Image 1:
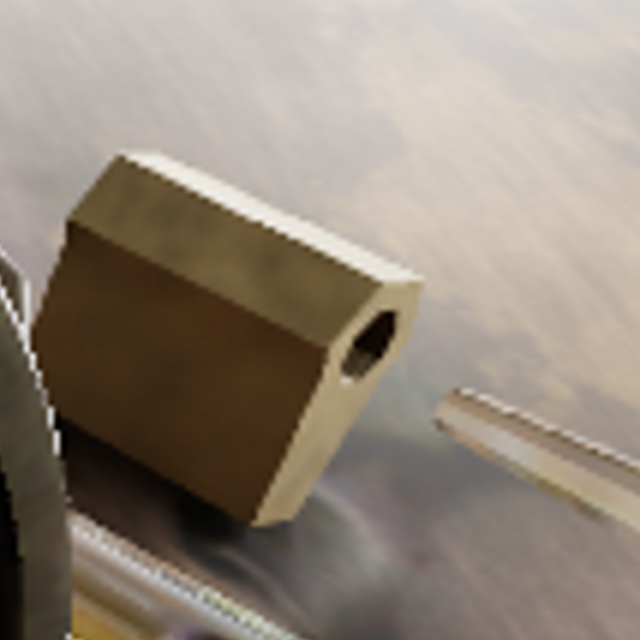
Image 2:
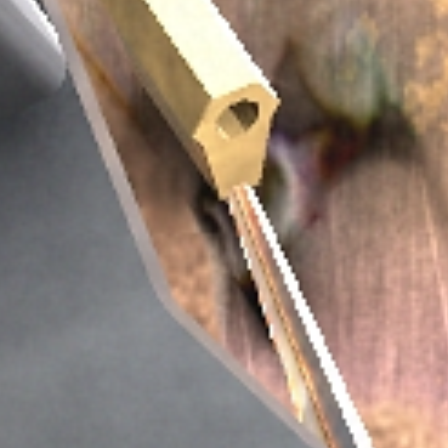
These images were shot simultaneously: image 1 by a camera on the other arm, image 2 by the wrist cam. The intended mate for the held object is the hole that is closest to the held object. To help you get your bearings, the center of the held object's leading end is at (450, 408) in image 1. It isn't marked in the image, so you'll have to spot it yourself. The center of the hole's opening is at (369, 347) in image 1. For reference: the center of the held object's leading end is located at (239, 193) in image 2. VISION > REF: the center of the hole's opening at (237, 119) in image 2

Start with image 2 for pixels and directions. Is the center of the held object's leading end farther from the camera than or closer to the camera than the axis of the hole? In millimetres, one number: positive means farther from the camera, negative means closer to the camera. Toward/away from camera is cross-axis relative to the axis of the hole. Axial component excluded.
-3

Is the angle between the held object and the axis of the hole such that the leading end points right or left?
Right

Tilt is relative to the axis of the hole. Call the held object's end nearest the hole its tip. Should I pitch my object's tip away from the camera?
No.

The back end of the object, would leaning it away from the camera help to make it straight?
Yes
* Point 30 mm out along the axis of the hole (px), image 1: (577, 451)
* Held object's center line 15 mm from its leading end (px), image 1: (549, 458)
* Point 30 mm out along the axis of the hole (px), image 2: (307, 223)
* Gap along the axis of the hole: 17 mm
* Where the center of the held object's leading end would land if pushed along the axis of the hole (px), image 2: (199, 134)
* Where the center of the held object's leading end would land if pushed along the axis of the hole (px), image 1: (335, 349)

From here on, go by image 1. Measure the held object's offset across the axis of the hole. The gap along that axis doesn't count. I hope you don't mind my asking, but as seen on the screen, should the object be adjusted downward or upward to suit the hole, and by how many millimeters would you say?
Upward, 2 mm
